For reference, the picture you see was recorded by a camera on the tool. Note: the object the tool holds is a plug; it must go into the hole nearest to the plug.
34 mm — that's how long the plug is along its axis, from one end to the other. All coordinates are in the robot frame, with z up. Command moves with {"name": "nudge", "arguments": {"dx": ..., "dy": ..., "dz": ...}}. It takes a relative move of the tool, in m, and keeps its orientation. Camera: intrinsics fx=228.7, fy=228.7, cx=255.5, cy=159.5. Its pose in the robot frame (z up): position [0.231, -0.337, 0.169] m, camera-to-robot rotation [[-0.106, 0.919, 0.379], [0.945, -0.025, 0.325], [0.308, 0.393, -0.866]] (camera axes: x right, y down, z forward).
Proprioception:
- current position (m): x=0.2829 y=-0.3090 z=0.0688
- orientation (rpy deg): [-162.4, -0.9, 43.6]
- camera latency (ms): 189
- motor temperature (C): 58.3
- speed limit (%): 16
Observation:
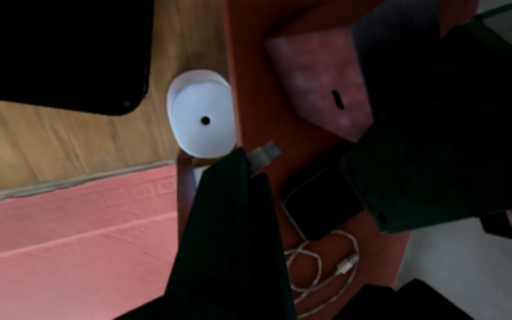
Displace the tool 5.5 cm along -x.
{"name": "nudge", "arguments": {"dx": -0.0550, "dy": 0.0000, "dz": 0.0000}}
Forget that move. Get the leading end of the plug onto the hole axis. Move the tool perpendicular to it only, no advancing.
{"name": "nudge", "arguments": {"dx": 0.0006, "dy": 0.0004, "dz": -0.0048}}
